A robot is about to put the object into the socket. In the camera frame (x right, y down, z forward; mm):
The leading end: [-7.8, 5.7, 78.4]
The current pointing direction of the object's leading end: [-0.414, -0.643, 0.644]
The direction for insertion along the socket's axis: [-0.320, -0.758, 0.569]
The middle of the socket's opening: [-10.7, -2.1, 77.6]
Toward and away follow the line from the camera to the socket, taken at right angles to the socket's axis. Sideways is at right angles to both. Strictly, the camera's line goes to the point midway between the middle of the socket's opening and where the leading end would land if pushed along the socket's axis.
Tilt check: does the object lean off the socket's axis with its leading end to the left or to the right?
left

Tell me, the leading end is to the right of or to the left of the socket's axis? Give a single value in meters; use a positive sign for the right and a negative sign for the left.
0.0004

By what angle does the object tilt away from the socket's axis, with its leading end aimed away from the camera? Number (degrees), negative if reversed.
7

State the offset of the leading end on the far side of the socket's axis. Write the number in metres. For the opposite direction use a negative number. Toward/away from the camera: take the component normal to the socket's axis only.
0.0053
